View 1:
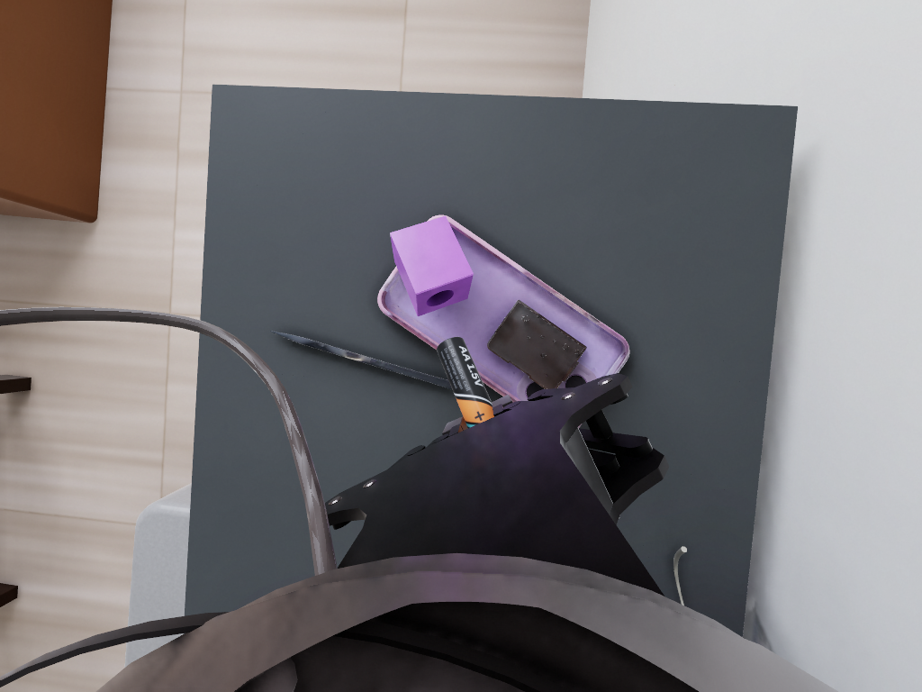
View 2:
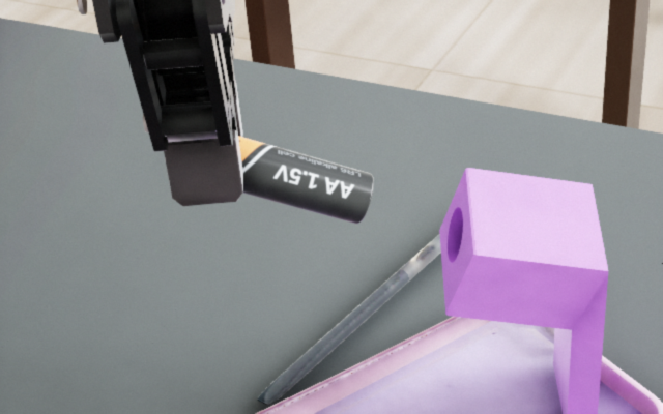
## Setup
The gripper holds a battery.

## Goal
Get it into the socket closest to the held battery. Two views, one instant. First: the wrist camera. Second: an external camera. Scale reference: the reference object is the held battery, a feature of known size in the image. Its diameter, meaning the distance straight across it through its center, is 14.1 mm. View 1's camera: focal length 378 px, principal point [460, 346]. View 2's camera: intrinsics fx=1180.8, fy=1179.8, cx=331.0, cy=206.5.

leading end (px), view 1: [449, 344]
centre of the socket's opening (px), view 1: [440, 298]
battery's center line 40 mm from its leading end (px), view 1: [482, 420]
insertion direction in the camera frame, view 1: [-0.39, -0.88, 0.26]
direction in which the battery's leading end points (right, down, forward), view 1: [-0.37, -0.83, 0.42]
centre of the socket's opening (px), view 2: [455, 234]
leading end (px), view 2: [365, 199]
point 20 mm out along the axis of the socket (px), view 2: [383, 225]
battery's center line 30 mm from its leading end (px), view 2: [259, 169]
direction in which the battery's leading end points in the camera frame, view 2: [0.94, 0.26, 0.24]
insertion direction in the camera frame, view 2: [0.98, 0.13, 0.15]
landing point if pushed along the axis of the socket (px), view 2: [457, 210]
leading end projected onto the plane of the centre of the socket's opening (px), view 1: [430, 298]
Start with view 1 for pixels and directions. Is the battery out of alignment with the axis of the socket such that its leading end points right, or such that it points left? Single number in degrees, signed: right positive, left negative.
0.4
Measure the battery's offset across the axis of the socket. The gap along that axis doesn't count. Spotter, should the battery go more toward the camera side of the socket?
No
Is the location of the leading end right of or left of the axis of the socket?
left
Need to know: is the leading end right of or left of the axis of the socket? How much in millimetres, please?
left, 4.8 mm
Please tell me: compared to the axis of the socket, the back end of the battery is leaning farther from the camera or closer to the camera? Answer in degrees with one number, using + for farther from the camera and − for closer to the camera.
-9.7
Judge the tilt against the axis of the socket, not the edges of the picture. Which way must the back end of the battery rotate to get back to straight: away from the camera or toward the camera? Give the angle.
Away from the camera, 9.7°
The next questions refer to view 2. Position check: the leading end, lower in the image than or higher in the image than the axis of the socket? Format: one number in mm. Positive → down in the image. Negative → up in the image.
-6.5
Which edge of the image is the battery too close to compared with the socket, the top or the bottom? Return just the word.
top
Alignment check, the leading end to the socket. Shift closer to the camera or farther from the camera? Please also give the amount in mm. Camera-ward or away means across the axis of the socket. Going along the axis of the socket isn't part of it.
closer, 0.9 mm
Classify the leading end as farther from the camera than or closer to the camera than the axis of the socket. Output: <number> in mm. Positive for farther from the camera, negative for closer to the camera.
0.9
